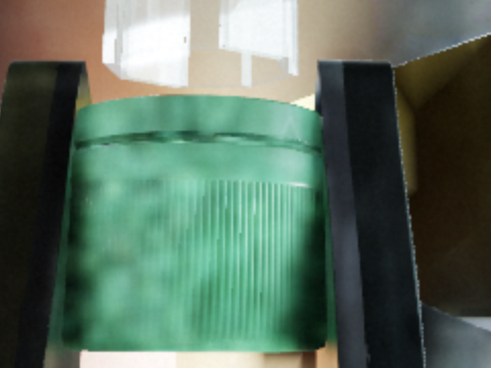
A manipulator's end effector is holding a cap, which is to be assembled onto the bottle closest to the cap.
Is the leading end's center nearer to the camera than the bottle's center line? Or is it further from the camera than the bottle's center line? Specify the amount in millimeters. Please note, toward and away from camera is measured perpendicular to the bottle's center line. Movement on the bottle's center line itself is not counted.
3 mm nearer
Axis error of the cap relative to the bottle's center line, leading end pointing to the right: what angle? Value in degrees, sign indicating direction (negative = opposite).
0
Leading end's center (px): (198, 119)
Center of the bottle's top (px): (202, 68)
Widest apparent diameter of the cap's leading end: 251 px
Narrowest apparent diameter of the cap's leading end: 47 px
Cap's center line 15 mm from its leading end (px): (194, 280)
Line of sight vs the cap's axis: 80°
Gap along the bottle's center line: 6 mm
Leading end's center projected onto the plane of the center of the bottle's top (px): (200, 63)
